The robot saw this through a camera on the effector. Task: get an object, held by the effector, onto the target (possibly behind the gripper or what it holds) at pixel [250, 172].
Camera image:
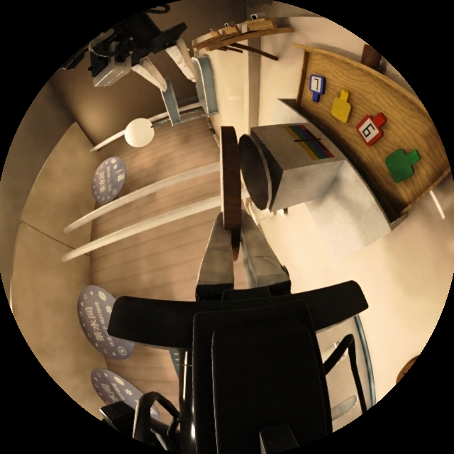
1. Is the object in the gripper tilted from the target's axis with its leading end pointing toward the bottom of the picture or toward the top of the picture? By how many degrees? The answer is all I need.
Down, 15°
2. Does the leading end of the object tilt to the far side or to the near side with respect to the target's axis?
Near side
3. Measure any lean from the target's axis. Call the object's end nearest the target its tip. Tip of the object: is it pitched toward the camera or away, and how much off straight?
Toward, 4°
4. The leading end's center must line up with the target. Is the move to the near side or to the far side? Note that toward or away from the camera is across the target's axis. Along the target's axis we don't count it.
Near side
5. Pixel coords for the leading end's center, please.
(232, 193)
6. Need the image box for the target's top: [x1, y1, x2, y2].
[237, 134, 268, 210]
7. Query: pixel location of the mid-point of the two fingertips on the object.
(230, 217)
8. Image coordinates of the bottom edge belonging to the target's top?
(260, 210)
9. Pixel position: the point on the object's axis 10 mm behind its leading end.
(222, 194)
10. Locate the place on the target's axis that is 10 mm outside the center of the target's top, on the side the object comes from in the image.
(241, 175)
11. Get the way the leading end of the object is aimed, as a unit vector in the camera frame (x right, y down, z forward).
[1.00, -0.03, 0.04]
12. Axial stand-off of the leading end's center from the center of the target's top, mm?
21.8 mm
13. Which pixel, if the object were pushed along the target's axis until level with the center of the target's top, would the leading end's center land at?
(252, 188)
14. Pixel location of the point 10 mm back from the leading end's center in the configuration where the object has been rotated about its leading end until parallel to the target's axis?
(222, 196)
